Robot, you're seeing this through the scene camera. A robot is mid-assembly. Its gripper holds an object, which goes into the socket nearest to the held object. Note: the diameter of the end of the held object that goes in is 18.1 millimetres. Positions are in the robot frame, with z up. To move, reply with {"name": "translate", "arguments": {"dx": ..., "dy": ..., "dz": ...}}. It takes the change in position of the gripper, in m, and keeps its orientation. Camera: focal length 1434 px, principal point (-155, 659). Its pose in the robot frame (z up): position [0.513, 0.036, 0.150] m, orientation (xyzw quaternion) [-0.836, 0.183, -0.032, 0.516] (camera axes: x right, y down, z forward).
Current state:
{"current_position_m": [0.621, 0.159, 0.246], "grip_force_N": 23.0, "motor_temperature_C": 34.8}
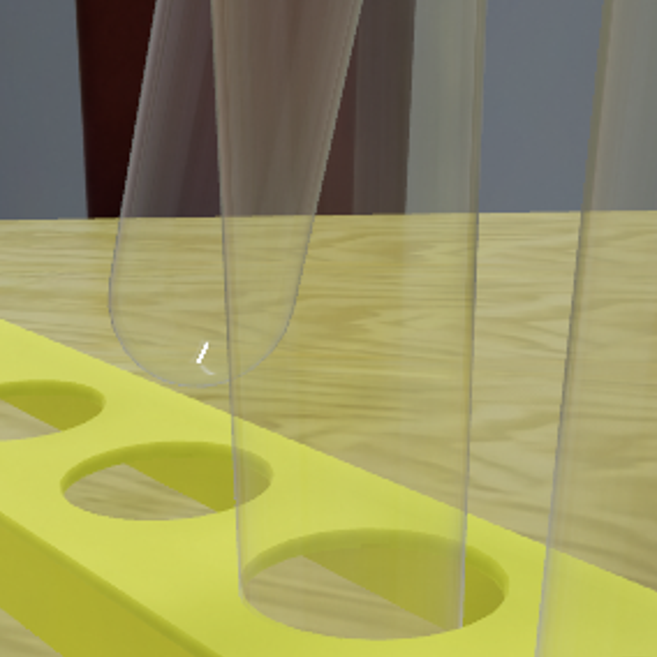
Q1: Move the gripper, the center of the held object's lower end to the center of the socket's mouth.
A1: {"name": "translate", "arguments": {"dx": -0.002, "dy": 0.000, "dz": -0.010}}

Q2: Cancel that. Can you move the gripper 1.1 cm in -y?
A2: {"name": "translate", "arguments": {"dx": 0.000, "dy": -0.011, "dz": 0.000}}
